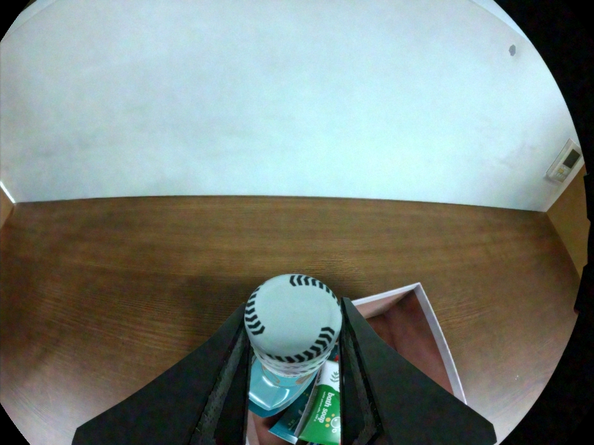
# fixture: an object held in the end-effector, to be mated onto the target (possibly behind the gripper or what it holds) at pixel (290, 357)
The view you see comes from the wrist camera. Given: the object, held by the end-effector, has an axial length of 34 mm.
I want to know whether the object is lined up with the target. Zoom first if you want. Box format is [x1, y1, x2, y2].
[240, 290, 370, 420]
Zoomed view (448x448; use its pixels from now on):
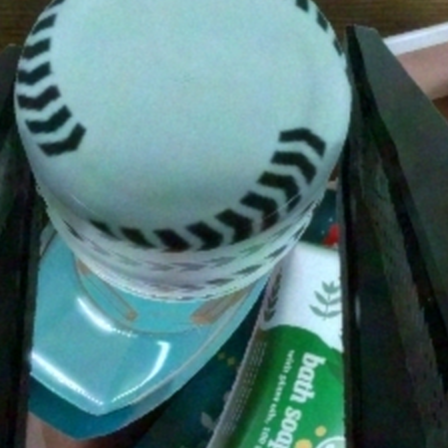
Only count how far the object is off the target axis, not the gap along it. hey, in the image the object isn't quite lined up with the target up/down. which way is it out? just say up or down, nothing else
up
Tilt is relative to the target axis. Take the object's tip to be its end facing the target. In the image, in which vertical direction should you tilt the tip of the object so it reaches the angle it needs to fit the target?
Up
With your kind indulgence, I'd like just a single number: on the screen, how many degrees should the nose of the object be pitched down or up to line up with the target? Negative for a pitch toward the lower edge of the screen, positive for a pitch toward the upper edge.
+6°
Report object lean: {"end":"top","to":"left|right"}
{"end":"top","to":"left"}
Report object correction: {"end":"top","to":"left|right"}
{"end":"top","to":"right"}
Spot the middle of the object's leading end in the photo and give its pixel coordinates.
[179, 180]
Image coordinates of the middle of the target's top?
[174, 233]
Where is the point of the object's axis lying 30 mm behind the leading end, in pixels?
[182, 96]
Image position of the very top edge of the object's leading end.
[179, 66]
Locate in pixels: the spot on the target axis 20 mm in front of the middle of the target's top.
[188, 215]
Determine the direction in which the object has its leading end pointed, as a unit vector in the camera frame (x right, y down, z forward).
[-0.03, 0.70, 0.72]
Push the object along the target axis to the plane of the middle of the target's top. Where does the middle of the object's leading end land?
[175, 187]
